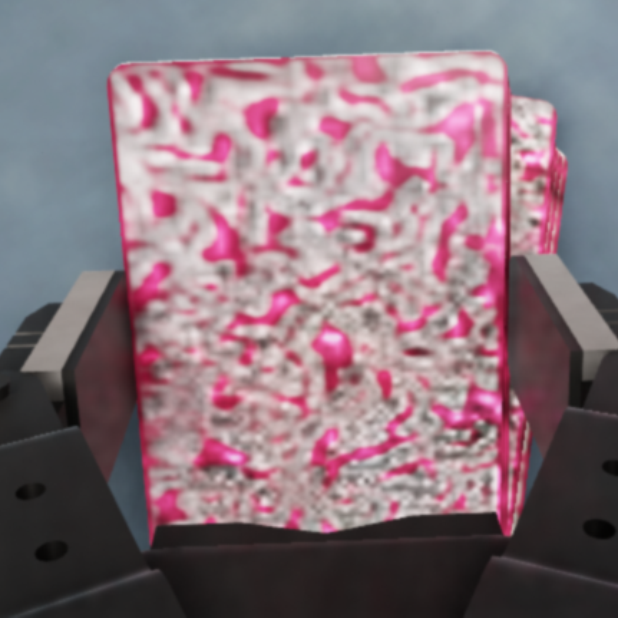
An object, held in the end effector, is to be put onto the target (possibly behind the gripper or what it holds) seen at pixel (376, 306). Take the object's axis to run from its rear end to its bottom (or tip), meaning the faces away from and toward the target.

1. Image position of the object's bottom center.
(327, 345)
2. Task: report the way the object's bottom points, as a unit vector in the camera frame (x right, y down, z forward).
[-0.02, -0.27, 0.96]
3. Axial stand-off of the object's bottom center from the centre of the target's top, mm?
Hard to tell when looking along the axis: probably 18 to 37 mm. A side view would settle it.
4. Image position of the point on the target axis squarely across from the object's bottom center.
(383, 296)
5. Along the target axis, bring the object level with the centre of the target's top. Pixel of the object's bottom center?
(327, 350)
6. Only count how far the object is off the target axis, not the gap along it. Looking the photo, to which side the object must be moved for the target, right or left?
Right
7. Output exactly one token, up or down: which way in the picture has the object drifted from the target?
down
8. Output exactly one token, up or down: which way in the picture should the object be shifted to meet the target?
up
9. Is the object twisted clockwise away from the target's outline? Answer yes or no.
No
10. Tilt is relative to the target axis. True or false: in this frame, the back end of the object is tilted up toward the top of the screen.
False
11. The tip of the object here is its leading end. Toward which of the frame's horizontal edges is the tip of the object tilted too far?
Toward the top edge
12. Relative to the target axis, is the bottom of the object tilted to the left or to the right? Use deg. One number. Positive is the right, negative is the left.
-1
